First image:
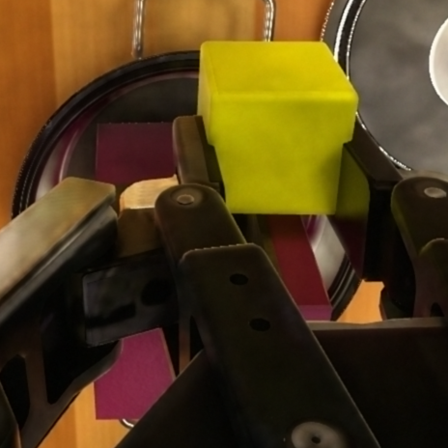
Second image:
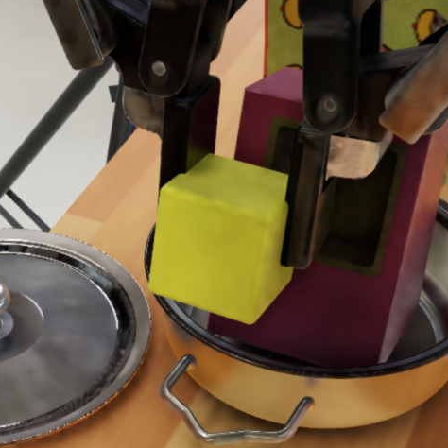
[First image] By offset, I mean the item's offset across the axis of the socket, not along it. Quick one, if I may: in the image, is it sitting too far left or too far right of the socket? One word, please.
right
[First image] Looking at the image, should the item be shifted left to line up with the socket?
Yes
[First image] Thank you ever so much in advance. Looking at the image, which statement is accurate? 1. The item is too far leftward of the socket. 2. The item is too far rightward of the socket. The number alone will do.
2
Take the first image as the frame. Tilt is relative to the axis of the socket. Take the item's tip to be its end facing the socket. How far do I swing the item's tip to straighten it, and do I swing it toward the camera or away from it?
5.0°, away from the camera
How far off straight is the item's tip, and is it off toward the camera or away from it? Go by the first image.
5.0°, toward the camera
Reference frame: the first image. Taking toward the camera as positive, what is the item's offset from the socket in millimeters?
-9.9 mm
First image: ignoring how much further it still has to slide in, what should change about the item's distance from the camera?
make it closer
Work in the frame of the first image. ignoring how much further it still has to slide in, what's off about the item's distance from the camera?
it's too far
